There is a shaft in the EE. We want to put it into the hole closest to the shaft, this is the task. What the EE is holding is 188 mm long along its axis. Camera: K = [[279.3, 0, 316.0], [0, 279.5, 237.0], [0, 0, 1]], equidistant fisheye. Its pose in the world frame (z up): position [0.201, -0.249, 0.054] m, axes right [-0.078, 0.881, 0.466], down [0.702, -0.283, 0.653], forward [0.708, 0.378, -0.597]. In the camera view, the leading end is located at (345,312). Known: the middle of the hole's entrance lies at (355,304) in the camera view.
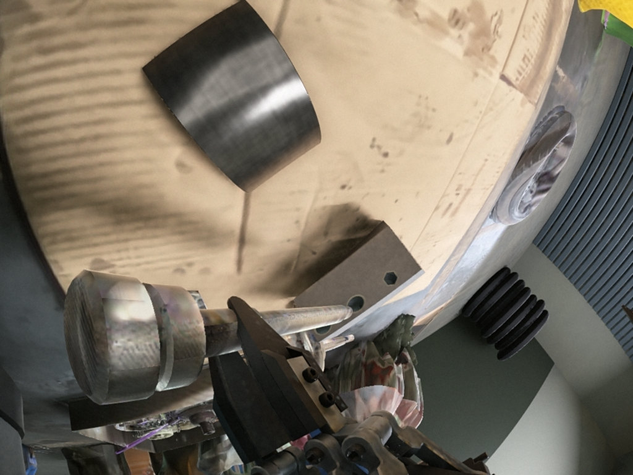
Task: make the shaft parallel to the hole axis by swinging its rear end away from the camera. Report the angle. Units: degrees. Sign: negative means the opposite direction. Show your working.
Leading end at (345,312)
50 mm back along its center line: (317,317)
If it were straight, that would be at (318,318)
The difference has a component of 1.1 px away from the camera
At about 1.44 px/mm, that's 1.1 / 1.44 = 0.8 mm
Its rear end leans asin(0.8 / 50) = 1° that way, so its leading end points toward the camera
Answer: -1

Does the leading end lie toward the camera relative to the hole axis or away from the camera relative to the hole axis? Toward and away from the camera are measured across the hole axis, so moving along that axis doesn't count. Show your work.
Leading end at (345,312), hole at (355,304)
Gap along the axis ≈ 36.5 mm
Pushed straight in, it lands at (359,310)
Its miss has a component of 2.8 px toward the camera
Scale that way ≈ 1.04 px/mm
Offset = 2.8 / 1.04 = 2.7 mm
Answer: Toward

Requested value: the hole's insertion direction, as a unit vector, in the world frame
[0.72, 0.67, -0.20]

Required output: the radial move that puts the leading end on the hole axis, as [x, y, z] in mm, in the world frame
[-1.5, -0.4, -6.5]

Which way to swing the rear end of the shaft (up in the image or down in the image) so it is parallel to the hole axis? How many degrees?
0 degrees

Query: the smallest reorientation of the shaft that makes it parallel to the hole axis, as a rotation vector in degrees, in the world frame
[-1, 0, -1]
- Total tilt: 1 degree
